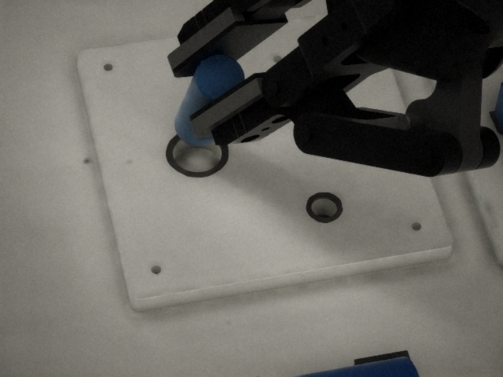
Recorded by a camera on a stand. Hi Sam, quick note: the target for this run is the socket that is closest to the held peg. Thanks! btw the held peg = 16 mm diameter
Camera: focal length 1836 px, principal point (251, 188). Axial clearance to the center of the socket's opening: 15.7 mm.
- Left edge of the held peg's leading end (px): (173, 123)
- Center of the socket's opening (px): (197, 152)
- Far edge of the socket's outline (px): (197, 133)
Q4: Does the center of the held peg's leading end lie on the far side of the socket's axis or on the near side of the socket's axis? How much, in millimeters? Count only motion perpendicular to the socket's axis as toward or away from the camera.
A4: 0 mm
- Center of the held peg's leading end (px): (197, 124)
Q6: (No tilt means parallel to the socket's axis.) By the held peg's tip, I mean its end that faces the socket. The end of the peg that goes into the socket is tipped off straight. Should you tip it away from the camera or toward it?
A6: toward
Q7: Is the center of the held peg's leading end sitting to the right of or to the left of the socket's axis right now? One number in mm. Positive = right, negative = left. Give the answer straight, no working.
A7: 0
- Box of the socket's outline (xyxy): [172, 133, 221, 171]
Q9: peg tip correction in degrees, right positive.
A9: 8
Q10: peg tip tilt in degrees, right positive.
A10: -8
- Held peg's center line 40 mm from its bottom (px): (215, 87)
